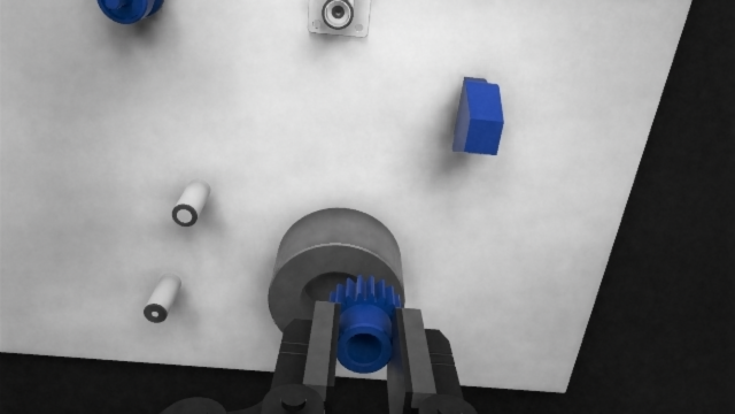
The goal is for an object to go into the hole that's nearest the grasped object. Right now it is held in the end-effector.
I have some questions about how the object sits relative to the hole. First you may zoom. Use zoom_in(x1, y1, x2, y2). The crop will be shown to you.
zoom_in(240, 180, 470, 410)
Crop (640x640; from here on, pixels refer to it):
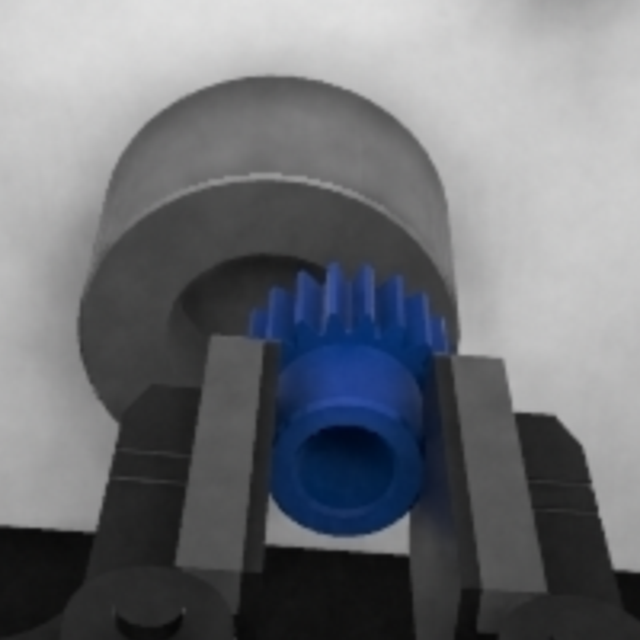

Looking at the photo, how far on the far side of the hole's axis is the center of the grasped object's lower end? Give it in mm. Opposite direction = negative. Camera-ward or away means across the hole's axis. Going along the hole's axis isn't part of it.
-7.7

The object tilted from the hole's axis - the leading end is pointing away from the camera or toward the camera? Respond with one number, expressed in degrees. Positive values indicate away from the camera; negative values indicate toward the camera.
6.2

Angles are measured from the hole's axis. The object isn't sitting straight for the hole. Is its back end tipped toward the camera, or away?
Toward

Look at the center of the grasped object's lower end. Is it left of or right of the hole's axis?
Right

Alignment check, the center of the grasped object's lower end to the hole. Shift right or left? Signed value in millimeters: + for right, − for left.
-8.5

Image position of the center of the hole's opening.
[268, 341]

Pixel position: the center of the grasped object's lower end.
[345, 357]

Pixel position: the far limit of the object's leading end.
[341, 448]

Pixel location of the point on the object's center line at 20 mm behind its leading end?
[345, 465]

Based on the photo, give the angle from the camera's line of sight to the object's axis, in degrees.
30.3°

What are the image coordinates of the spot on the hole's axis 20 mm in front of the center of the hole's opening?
[261, 455]

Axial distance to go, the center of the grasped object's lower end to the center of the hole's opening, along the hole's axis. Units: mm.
13.1 mm

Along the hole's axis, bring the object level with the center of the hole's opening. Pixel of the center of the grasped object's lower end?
[345, 287]

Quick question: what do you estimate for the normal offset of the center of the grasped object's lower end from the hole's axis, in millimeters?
11.4 mm
